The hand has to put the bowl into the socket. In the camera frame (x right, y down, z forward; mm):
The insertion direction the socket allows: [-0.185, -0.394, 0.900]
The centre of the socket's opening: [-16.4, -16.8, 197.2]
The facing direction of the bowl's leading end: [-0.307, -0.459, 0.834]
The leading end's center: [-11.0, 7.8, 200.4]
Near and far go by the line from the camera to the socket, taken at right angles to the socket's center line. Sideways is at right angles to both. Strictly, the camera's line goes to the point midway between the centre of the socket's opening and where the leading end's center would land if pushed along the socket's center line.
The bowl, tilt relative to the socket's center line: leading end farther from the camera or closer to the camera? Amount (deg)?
closer, 7°

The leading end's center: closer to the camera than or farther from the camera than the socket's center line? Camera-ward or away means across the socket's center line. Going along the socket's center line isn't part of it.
farther

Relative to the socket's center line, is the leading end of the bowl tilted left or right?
left
